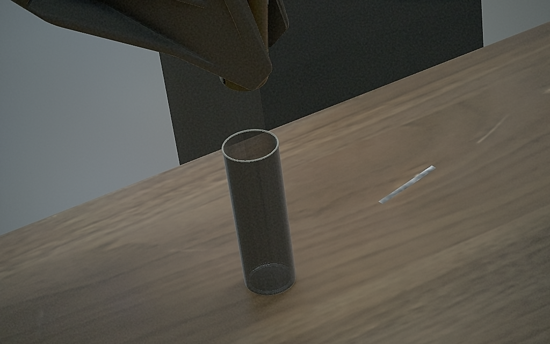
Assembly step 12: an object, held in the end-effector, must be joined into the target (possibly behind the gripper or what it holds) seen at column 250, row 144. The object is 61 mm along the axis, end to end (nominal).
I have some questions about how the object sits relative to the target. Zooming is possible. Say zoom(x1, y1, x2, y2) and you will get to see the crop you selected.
zoom(150, 40, 330, 220)
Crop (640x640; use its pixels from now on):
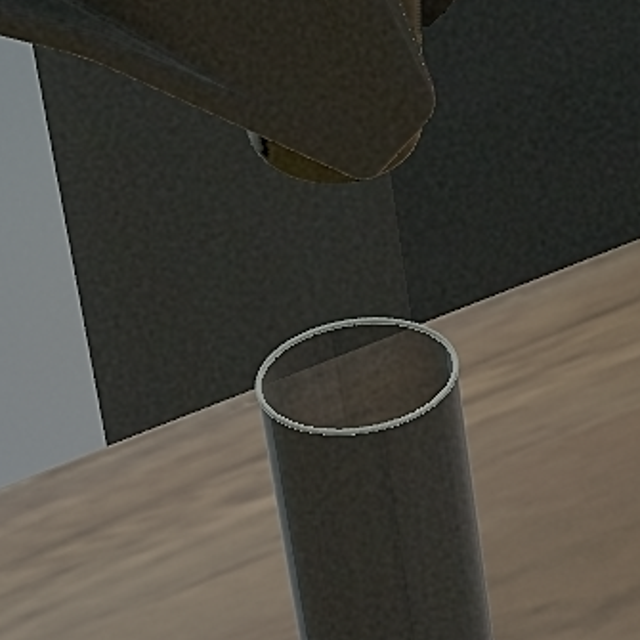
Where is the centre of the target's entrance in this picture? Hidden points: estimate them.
[356, 373]
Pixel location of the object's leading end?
[334, 126]
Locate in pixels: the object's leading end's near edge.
[341, 187]
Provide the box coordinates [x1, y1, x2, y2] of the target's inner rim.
[261, 320, 452, 428]
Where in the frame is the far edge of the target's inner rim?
[348, 322]
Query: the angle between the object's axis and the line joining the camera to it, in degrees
47°
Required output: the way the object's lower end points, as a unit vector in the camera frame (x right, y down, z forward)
[0.00, 0.68, 0.73]
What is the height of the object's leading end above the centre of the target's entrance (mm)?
25.8 mm
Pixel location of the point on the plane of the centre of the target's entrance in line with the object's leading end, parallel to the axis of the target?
[370, 363]
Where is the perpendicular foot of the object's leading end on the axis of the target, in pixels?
[320, 135]
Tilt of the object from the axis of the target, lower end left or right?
left
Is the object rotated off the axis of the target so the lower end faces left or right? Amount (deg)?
left, 5°
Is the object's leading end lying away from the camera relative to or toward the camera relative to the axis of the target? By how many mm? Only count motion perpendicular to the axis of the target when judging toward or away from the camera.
away, 1.3 mm
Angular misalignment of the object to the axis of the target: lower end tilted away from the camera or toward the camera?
away
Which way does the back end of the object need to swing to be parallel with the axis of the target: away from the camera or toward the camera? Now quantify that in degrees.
away, 13°
